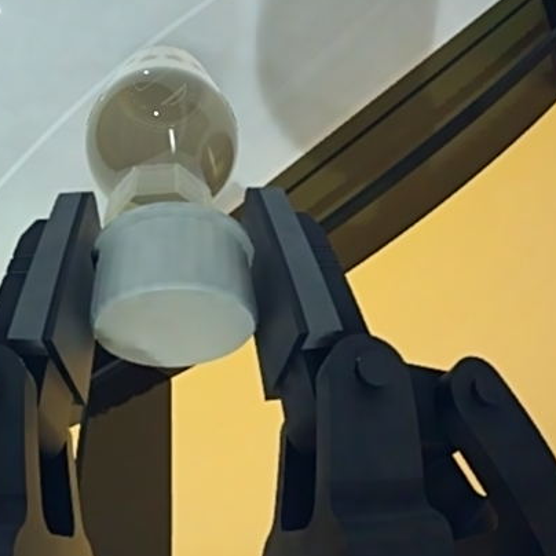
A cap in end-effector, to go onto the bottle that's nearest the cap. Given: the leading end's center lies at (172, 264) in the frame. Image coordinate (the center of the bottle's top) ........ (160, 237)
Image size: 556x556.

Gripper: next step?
Tilt the cap's tail end 11 deg towards the camera, pivoting on its leading end. Shift the cap 2 mm left. Then push it straight on.
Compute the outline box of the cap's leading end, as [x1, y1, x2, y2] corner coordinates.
[90, 202, 253, 308]
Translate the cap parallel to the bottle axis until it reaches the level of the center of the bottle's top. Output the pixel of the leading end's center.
(171, 236)
